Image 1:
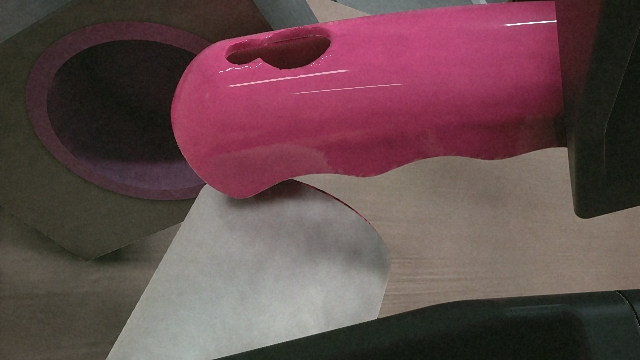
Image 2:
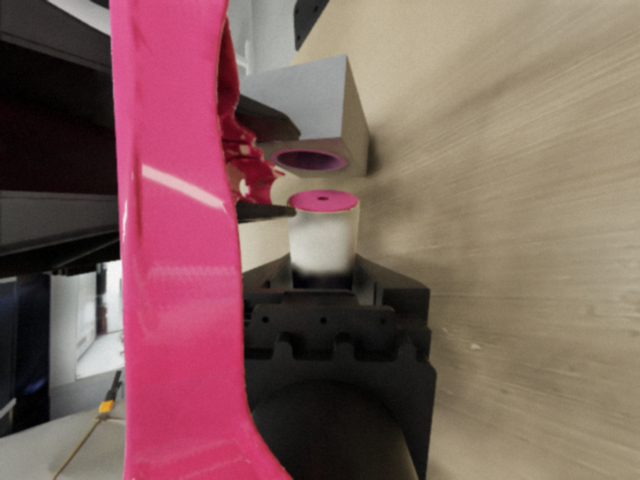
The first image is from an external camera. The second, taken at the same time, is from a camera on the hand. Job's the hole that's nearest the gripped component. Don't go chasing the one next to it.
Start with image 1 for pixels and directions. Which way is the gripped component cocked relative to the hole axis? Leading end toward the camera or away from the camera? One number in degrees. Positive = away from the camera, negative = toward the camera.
-11
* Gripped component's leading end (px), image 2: (323, 198)
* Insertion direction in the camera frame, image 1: [-0.06, -0.73, 0.68]

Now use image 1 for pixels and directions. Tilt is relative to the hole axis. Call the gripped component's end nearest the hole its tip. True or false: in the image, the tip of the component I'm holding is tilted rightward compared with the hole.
True

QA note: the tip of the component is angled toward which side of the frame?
Right
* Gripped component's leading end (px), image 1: (294, 234)
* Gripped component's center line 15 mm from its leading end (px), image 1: (268, 296)
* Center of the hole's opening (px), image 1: (152, 124)
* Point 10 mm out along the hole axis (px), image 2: (308, 176)

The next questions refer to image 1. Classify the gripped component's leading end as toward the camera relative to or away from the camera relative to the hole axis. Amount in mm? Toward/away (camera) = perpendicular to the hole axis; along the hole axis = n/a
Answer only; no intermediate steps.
1.7 mm away
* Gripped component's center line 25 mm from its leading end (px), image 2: (323, 236)
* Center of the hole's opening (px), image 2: (309, 162)
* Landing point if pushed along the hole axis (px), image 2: (326, 148)
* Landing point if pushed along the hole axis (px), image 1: (290, 141)
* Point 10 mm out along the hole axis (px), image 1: (146, 154)
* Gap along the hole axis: 28.4 mm

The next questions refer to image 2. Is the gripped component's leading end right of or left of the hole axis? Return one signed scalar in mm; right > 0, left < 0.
10.7

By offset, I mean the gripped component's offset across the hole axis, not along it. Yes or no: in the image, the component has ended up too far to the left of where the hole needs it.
No

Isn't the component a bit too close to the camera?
Yes

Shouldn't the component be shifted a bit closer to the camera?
No
